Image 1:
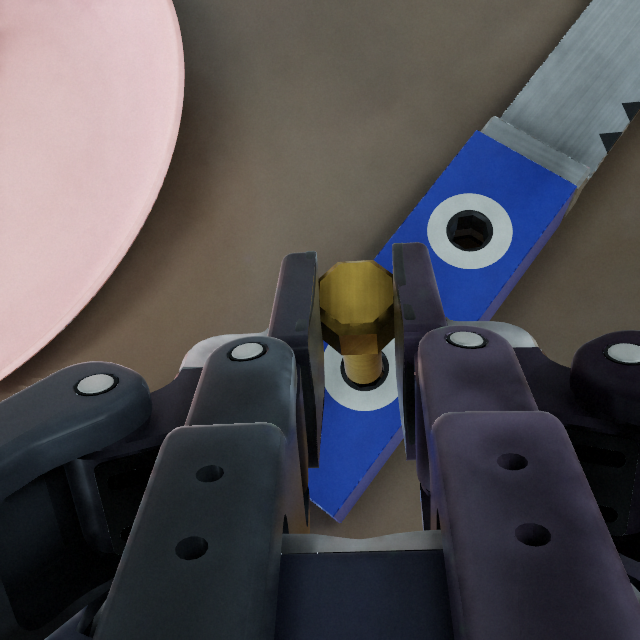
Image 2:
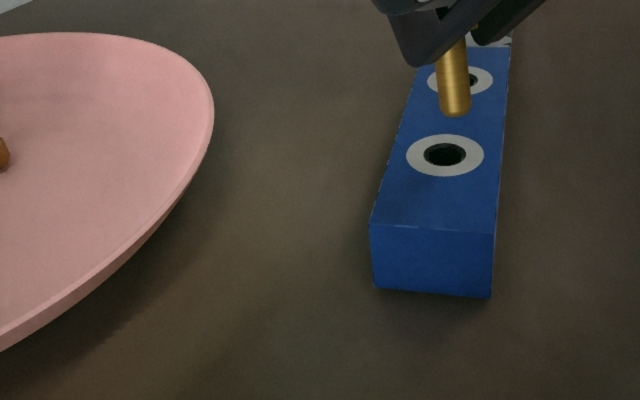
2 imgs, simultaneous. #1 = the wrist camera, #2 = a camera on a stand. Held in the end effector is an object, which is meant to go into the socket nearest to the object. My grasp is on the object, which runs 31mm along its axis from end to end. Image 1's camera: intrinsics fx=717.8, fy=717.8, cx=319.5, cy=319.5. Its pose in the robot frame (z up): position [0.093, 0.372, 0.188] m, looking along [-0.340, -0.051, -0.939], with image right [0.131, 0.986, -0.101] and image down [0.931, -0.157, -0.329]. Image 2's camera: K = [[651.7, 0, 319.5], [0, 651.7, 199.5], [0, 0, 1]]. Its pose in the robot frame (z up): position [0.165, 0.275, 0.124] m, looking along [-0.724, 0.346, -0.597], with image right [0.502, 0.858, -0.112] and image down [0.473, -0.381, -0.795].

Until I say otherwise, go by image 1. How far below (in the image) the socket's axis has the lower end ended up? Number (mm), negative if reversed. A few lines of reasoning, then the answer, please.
Lower end at (363, 371), socket at (364, 367)
Gap along the axis ≈ 15.2 mm
Pushed straight in, it lands at (366, 388)
Its miss has a component of 21.0 px toward the bottom of the picture
Scale that way ≈ 4.1 px/mm
Offset = 21.0 / 4.1 = 5.1 mm
Answer: 5.1
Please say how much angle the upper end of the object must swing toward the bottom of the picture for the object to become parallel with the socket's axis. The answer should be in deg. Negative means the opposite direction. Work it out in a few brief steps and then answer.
Lower end at (363, 371)
30 mm back along its center line: (356, 294)
If it were straight, that would be at (356, 326)
The difference has a component of 33.7 px toward the top of the picture
At about 5.27 px/mm, that's 33.7 / 5.27 = 6.4 mm
Its upper end leans asin(6.4 / 30) = 12° that way, so its lower end points toward the bottom of the picture
Answer: 12
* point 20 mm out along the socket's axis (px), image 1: (360, 342)
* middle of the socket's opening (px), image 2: (444, 154)
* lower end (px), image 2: (456, 113)
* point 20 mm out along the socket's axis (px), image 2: (444, 89)
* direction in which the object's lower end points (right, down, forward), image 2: [0.19, 0.89, 0.42]
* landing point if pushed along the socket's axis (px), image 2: (455, 162)
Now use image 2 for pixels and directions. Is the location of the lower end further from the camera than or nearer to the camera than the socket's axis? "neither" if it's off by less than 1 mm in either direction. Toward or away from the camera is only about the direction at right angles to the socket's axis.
nearer
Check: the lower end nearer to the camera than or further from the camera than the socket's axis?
nearer
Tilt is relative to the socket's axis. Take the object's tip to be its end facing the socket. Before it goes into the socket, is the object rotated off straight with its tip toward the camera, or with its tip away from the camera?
It's rotated with its tip toward the camera.
